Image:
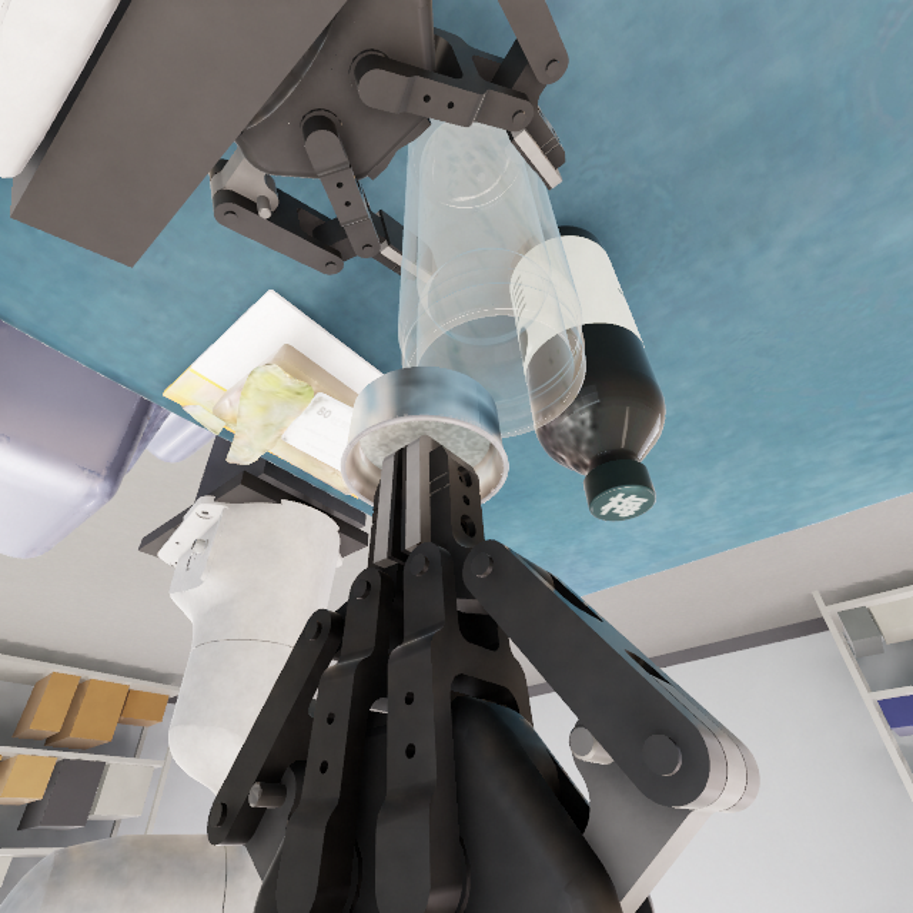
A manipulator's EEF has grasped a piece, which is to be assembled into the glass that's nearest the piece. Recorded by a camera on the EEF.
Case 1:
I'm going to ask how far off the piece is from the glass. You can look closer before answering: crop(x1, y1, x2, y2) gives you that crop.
crop(150, 120, 680, 650)
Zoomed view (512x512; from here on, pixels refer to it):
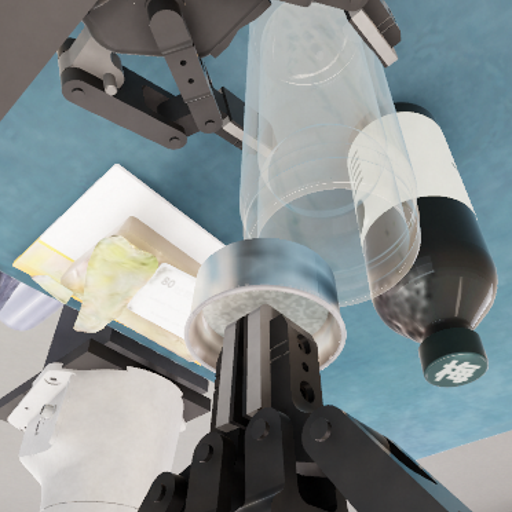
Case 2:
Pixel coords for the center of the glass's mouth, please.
(332, 253)
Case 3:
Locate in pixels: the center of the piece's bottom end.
(266, 289)
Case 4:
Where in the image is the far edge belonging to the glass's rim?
(332, 303)
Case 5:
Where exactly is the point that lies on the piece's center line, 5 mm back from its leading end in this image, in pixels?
(266, 300)
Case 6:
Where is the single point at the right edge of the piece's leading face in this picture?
(335, 285)
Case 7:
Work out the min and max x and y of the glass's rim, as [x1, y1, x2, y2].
[256, 189, 410, 303]
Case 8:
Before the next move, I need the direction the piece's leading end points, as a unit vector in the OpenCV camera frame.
[-0.03, -0.79, 0.61]
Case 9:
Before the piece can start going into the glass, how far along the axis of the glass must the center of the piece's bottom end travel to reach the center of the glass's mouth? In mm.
13.0 mm
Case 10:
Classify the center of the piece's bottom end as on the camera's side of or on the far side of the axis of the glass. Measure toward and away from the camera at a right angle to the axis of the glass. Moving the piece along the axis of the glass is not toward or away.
far side
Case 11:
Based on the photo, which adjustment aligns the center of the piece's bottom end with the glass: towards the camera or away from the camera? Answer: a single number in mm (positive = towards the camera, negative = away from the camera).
2.5
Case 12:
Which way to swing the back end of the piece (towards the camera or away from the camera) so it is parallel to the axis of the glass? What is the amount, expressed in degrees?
0°
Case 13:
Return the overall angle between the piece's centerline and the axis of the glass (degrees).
0°
